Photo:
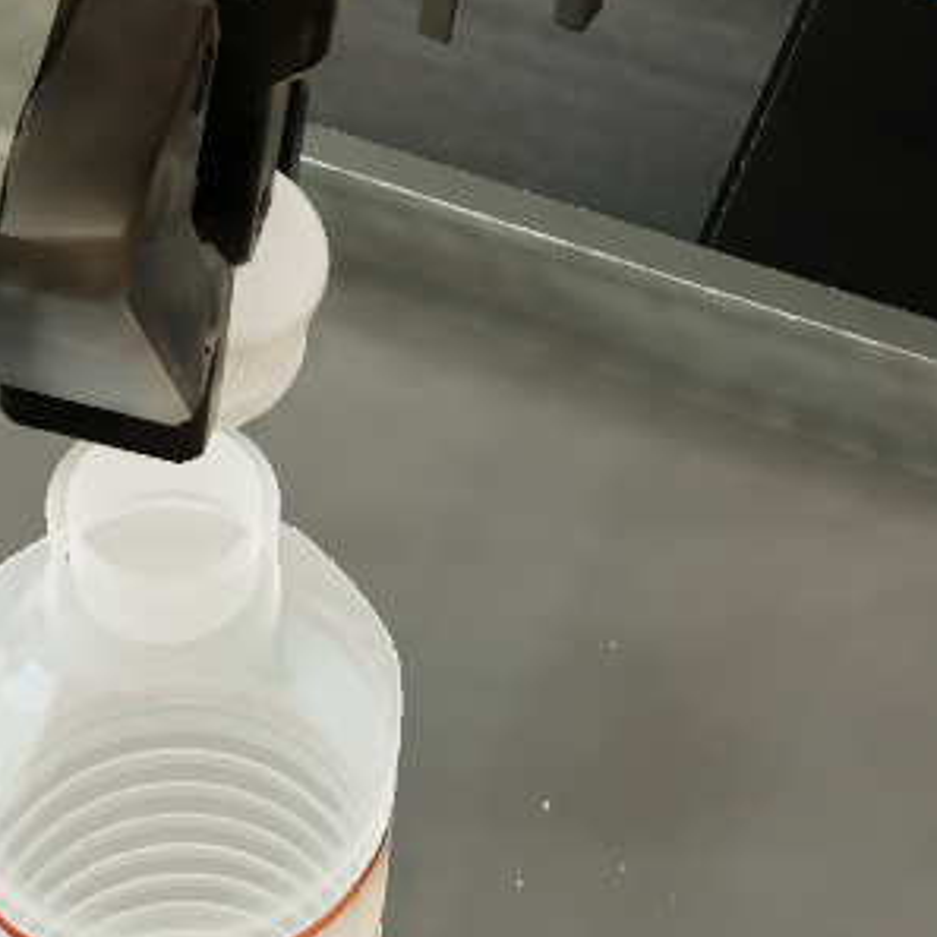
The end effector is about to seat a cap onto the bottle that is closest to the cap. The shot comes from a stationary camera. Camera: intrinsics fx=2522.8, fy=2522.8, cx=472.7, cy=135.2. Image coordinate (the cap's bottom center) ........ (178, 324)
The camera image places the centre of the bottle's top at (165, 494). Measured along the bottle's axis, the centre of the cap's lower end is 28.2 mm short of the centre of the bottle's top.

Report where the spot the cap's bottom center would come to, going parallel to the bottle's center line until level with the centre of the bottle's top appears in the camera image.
(180, 484)

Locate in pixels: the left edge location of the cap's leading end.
(50, 312)

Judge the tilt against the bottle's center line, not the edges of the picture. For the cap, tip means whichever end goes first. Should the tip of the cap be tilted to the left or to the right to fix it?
The tip should be tilted to the right.

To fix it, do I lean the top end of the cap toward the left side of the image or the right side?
Left side

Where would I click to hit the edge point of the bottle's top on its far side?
(164, 417)

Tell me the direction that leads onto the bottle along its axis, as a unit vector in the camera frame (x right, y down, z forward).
[-0.07, 0.70, 0.71]

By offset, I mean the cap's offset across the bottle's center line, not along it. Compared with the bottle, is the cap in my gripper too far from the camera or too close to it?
It's too far from the camera.

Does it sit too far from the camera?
Yes.

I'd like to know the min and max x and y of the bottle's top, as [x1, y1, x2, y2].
[66, 417, 262, 574]

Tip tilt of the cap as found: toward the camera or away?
As found, the tip is tilted 8° away from the camera.
